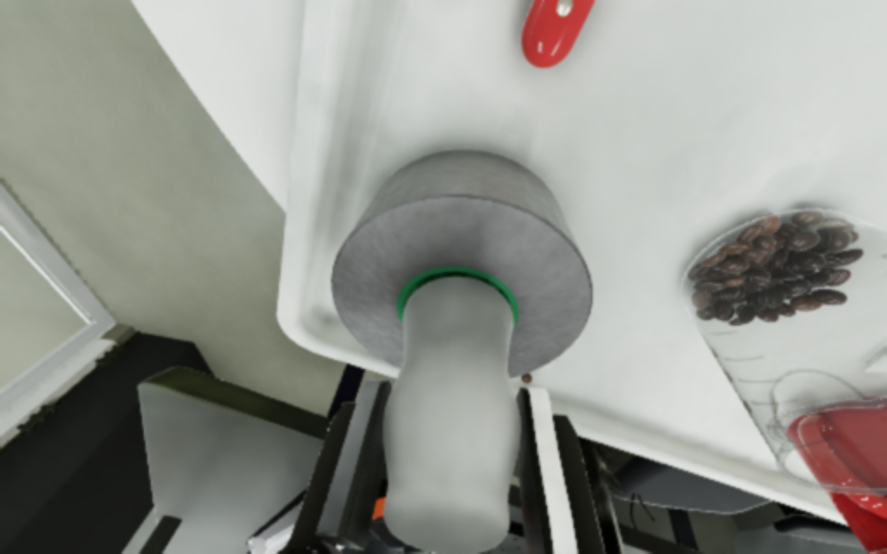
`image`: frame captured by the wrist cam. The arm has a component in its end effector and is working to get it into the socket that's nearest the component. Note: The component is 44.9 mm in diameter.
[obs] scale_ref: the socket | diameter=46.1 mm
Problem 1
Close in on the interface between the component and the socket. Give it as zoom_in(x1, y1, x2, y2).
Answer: zoom_in(240, 144, 650, 554)
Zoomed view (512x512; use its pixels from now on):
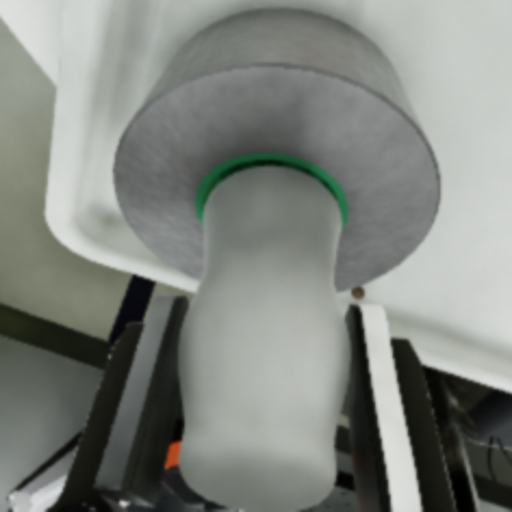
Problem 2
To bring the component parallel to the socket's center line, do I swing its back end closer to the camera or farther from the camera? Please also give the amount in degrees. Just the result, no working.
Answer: farther, 7 degrees
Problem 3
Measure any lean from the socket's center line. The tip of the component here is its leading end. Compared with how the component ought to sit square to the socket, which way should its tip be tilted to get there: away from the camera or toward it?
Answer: Toward it
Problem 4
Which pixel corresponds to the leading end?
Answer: (271, 222)
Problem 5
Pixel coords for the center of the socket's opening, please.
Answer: (270, 213)
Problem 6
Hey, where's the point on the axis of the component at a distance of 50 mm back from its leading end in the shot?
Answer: (262, 374)
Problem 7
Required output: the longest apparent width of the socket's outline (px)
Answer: 138 px
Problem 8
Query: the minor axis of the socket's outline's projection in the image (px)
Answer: 95 px
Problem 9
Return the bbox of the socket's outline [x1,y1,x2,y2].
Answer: [202, 160, 340, 255]
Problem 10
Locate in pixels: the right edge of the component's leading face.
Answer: (340, 228)
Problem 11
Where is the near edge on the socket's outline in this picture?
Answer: (274, 160)
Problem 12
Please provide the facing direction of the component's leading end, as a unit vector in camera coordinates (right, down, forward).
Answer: [0.08, -0.53, 0.85]
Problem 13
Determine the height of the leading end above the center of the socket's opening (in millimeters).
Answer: 3.9 mm
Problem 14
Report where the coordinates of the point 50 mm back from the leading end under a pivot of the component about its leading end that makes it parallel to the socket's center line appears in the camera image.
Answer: (257, 388)
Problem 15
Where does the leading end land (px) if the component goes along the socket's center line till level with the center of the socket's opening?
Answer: (272, 214)
